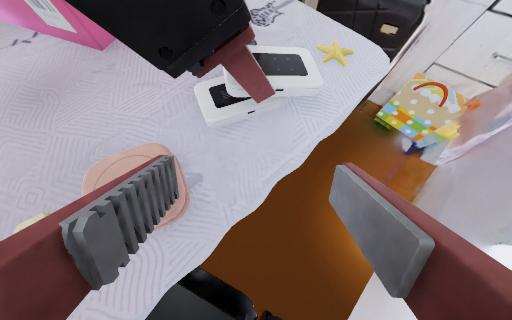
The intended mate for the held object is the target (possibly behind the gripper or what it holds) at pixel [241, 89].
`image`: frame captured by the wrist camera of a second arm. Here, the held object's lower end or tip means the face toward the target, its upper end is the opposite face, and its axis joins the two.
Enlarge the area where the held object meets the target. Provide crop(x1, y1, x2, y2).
crop(130, 0, 380, 250)
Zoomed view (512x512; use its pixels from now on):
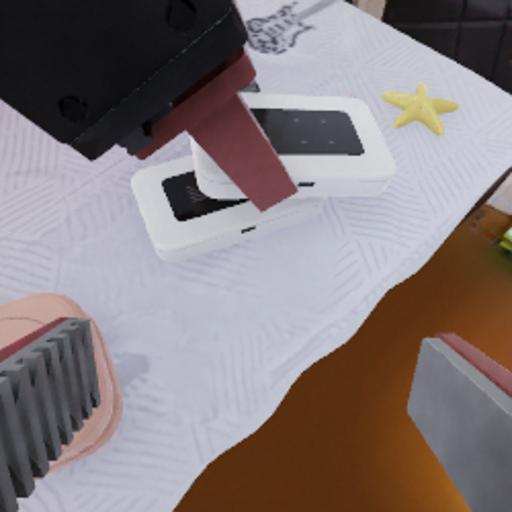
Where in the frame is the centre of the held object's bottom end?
x=287, y=156
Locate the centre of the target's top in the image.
x=227, y=183
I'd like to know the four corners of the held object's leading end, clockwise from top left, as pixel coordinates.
x=186, y=115, x=355, y=120, x=388, y=197, x=200, y=201
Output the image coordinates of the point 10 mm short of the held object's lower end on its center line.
x=291, y=138
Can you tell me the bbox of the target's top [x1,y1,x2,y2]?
[126, 127, 331, 251]
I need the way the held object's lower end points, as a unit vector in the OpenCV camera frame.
[-0.16, 0.42, 0.90]
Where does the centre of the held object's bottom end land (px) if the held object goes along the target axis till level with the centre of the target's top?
x=285, y=175
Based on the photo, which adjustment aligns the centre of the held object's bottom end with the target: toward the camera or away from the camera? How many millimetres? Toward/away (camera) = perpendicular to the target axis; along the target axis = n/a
Toward, 6.1 mm
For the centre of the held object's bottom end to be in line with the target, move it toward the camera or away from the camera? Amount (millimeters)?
Toward, 6.1 mm
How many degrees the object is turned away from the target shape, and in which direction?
11.9° clockwise
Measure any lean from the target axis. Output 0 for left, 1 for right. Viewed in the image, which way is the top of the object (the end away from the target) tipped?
1
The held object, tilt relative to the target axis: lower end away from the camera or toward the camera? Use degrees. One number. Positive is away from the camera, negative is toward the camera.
-1.0
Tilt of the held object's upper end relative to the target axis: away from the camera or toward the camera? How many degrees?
Away, 1.0°
